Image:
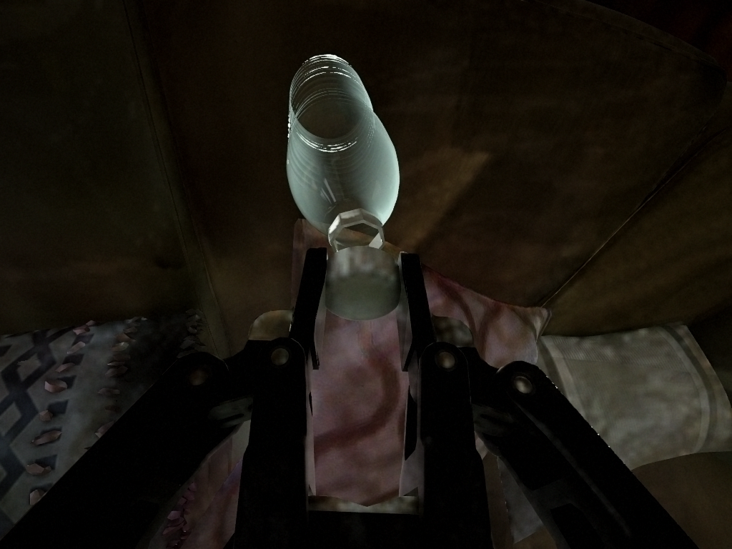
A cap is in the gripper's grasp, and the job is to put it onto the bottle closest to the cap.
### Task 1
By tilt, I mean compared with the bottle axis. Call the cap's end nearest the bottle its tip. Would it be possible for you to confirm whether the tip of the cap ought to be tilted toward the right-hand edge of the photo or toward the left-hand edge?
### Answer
It ought to be tilted toward the left-hand edge.
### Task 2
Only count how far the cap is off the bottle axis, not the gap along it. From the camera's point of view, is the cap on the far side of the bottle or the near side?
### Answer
The near side
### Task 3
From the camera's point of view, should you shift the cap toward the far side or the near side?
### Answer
The far side
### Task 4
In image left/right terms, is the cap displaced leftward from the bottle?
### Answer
Yes
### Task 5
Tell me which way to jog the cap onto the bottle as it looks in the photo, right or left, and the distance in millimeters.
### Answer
Right, 1.3 millimeters
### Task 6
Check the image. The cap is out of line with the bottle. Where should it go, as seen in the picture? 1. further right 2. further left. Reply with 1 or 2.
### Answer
1
